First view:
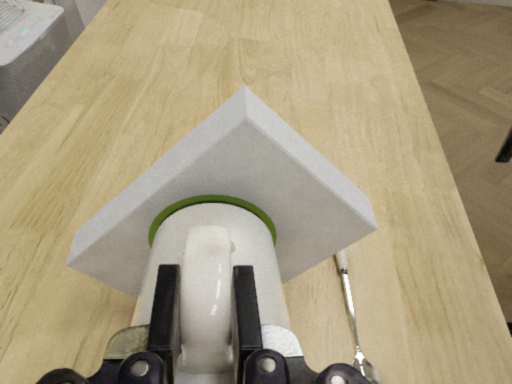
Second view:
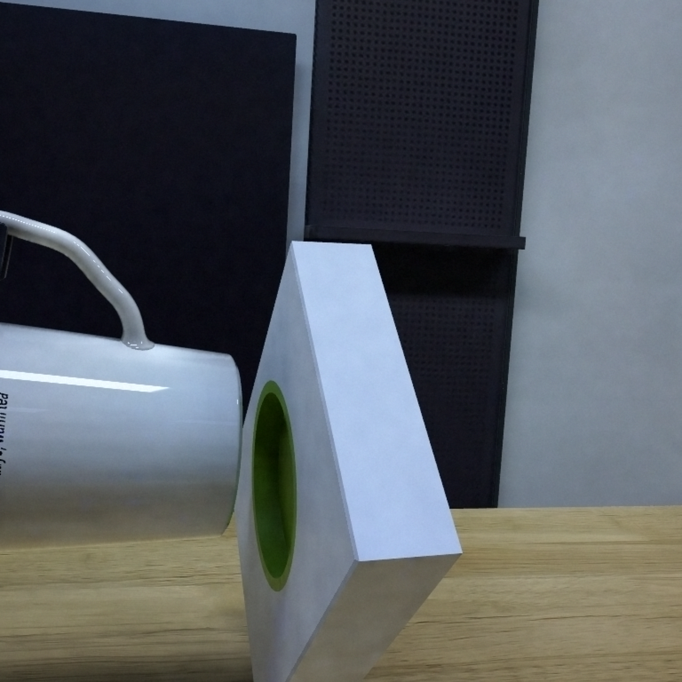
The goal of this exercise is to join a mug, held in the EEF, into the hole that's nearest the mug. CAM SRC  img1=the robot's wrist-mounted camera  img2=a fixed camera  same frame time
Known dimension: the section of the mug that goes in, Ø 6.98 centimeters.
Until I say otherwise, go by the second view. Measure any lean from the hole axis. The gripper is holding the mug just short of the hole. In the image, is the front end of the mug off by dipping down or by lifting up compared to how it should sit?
down

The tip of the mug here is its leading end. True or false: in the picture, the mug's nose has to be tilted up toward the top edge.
True

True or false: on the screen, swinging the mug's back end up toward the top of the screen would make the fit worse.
True

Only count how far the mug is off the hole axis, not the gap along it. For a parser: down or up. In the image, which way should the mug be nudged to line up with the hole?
down

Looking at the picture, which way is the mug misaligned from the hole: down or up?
Up

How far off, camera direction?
5.1 mm too close to the camera.
